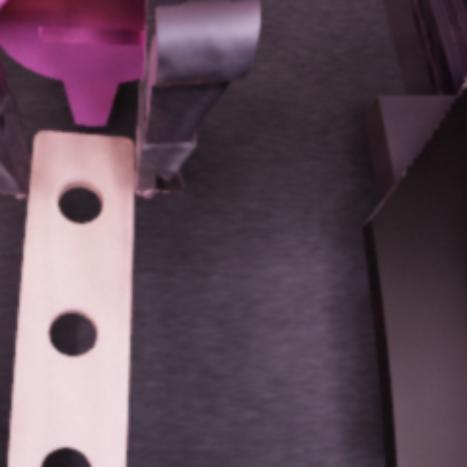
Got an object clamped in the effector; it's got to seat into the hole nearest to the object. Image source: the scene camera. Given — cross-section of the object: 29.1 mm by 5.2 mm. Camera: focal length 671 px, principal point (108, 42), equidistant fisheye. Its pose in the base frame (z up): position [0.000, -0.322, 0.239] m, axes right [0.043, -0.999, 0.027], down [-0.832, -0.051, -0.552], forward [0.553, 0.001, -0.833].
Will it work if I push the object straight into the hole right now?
Not yet. Twist the object 4 degrees anticlockwise, as seen from its rear end. Then push it straight in.
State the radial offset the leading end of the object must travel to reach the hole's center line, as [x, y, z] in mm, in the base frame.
[0.0, -0.3, 1.1]
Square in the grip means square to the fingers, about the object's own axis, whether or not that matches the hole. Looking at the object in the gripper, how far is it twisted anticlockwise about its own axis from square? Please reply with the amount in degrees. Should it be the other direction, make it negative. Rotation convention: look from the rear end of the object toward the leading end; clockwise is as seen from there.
-11
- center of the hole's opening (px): (90, 36)
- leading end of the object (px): (84, 137)
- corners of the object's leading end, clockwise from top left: (36, 129), (133, 136), (131, 144), (36, 137)
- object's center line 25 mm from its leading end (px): (80, 218)
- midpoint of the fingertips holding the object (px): (84, 181)
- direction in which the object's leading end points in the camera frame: [0.04, -0.83, 0.56]
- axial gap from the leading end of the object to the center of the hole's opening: 34.6 mm
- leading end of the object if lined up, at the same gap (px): (85, 135)
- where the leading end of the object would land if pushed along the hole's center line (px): (90, 38)
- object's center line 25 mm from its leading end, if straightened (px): (80, 218)
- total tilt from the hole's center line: 0 degrees
